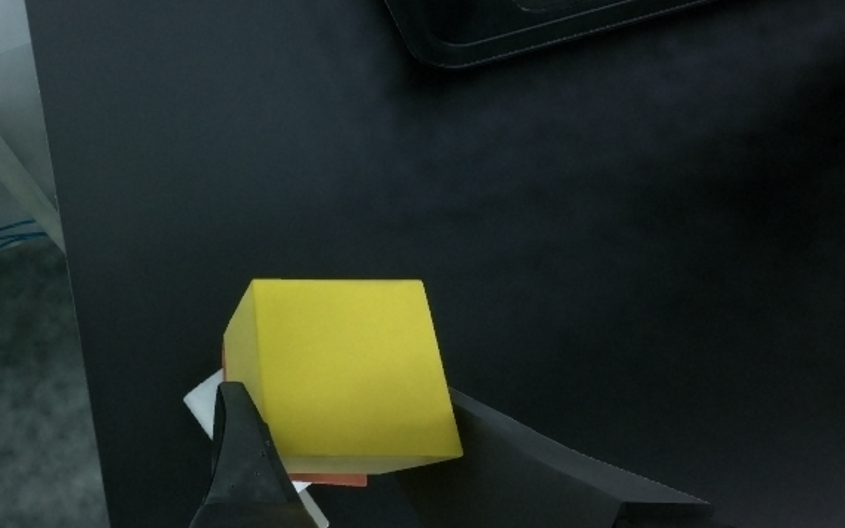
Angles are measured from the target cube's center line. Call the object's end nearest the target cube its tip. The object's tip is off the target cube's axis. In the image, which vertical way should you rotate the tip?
Up

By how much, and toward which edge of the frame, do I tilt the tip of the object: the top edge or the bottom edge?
7° toward the top edge

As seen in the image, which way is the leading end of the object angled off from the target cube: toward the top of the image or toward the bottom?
bottom

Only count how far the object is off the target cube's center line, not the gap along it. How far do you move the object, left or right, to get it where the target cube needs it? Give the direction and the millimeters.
1.3 mm left

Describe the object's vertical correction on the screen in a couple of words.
Move it down

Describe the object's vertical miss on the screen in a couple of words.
Too far up

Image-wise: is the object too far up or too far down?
Too far up

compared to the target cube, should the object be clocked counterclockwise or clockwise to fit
clockwise

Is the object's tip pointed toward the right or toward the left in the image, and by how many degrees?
Toward the left, 11°

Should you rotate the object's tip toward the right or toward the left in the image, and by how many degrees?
Toward the right, 11°
